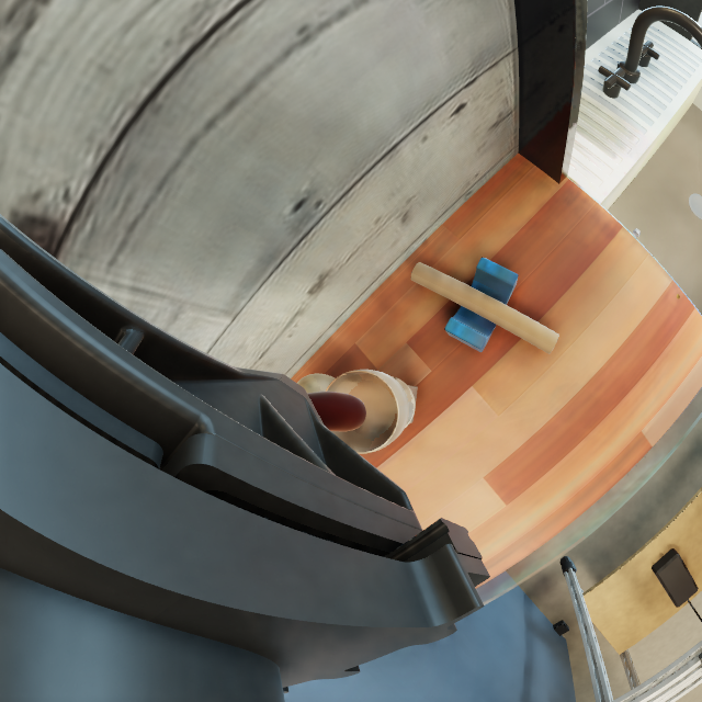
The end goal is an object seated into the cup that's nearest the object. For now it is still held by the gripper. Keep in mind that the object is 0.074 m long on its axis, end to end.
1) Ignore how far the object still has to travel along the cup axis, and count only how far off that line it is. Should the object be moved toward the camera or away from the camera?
away from the camera
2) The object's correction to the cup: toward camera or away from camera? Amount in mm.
Away from camera, 2 mm.
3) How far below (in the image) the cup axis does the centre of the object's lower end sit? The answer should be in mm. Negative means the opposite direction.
0
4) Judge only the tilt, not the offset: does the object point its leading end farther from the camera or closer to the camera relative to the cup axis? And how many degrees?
5.3° closer
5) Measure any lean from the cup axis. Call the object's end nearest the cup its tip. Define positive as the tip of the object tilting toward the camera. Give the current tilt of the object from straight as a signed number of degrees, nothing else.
5.3
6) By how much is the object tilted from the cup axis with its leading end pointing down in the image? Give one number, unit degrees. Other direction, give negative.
9.5
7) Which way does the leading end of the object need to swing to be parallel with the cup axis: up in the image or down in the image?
Up
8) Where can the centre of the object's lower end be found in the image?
(352, 413)
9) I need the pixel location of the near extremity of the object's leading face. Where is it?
(366, 409)
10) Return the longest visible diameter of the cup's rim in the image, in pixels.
80
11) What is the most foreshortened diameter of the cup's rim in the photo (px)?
74
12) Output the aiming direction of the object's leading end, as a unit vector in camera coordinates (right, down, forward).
[0.49, 0.20, 0.85]
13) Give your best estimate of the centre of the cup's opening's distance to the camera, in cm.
19.6 cm
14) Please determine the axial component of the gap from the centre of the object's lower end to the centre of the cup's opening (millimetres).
14
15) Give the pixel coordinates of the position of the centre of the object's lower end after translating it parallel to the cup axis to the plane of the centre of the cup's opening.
(361, 411)
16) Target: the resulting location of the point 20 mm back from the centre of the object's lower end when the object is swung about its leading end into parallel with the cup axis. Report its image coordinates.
(336, 417)
